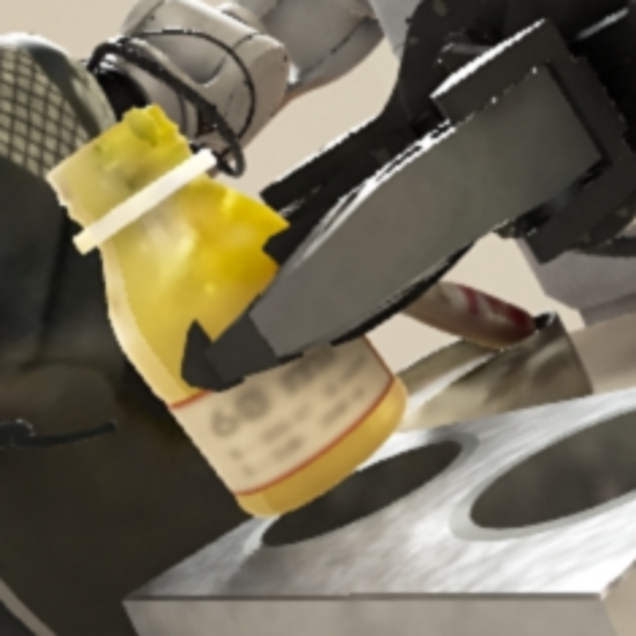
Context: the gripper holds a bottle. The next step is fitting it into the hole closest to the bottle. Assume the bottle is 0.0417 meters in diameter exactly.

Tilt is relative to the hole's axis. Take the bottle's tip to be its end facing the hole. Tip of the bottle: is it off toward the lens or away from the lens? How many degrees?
Away from the lens, 6°
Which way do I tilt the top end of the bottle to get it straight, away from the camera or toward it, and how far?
Away from the camera, 6 degrees
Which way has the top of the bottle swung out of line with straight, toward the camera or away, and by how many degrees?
Toward the camera, 6°
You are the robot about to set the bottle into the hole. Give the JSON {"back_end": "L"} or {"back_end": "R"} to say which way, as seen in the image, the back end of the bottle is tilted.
{"back_end": "L"}
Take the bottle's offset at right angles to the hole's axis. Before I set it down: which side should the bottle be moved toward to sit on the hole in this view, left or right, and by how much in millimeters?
Right, 2.6 millimeters
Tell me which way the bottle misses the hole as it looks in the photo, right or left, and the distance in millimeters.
Left, 2.6 millimeters
